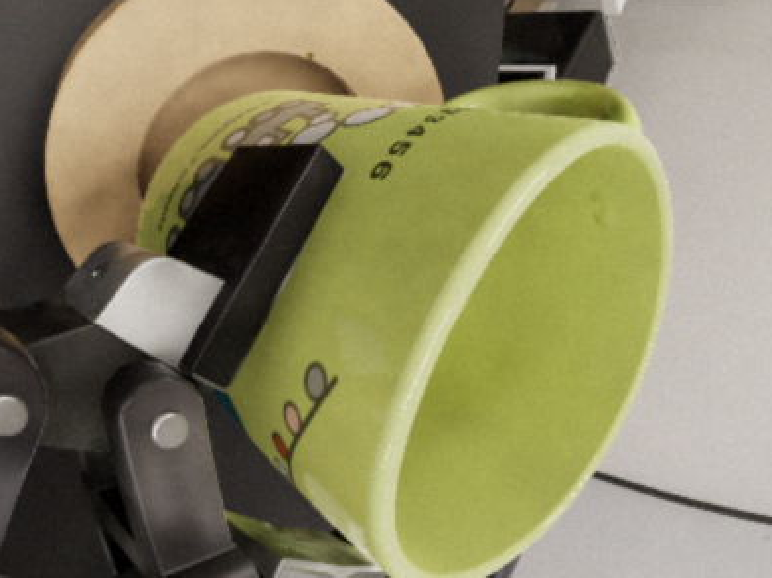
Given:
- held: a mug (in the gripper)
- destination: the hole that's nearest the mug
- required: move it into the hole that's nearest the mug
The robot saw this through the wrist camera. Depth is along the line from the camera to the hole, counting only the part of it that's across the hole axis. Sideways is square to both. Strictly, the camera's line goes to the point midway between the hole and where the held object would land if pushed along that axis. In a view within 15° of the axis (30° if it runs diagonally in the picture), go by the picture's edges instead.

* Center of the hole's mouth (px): (264, 178)
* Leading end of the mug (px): (277, 236)
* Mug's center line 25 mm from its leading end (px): (326, 263)
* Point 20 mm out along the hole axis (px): (279, 201)
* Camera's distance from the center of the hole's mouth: 18.0 cm
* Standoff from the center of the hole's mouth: 31.8 mm
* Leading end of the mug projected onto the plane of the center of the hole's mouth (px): (252, 194)
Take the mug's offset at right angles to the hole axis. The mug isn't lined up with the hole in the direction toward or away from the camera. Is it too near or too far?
Too far
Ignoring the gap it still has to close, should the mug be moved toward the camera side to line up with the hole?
Yes
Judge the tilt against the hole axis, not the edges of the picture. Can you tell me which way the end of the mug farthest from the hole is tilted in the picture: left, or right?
Right
